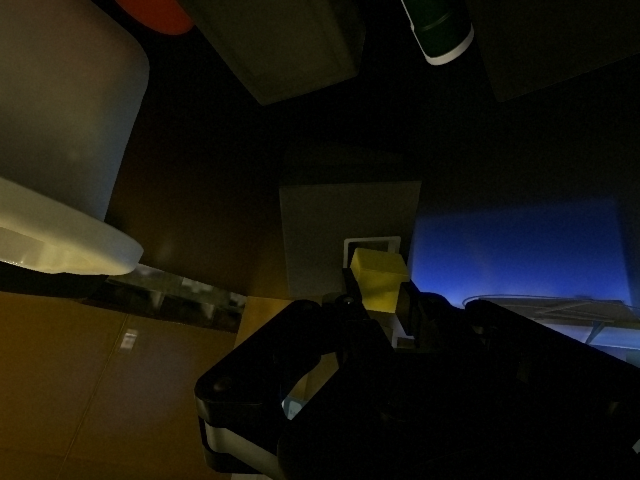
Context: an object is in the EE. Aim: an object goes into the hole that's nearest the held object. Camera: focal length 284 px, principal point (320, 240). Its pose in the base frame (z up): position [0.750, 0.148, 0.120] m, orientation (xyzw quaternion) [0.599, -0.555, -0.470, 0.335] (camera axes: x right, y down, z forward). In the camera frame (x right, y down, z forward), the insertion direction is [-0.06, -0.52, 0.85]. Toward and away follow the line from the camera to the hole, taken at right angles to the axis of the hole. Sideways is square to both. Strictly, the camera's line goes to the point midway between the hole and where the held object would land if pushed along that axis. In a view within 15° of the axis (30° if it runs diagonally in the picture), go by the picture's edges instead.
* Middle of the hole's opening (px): (370, 260)
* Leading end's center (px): (372, 268)
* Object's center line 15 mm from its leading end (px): (376, 284)
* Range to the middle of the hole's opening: 17.7 cm
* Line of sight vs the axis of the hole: 38.1°
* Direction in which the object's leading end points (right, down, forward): [-0.01, -0.51, 0.86]
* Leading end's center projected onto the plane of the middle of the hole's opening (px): (370, 264)
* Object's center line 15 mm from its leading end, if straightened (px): (378, 284)

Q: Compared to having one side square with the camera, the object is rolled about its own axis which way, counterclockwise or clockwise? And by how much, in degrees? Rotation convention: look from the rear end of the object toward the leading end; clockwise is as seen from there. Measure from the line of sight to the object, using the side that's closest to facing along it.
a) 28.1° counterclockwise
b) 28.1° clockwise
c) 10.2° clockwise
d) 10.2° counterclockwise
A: b

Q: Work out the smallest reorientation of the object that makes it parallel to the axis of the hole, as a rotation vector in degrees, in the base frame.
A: [3, 0, -2]

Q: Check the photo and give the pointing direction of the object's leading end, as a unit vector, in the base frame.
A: [-0.62, 0.19, -0.76]

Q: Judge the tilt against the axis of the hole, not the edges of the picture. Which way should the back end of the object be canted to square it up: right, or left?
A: It should be canted right.

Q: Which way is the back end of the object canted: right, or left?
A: It's canted left.

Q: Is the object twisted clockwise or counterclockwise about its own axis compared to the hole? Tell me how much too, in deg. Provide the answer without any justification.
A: 11.5° clockwise

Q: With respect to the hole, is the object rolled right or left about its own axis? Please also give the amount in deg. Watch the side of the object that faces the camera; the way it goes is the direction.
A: 11.5° right

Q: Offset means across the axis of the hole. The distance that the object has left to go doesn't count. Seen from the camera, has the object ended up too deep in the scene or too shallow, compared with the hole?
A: Too deep

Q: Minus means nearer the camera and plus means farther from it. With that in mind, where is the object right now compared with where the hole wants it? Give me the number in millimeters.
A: +2.8 mm
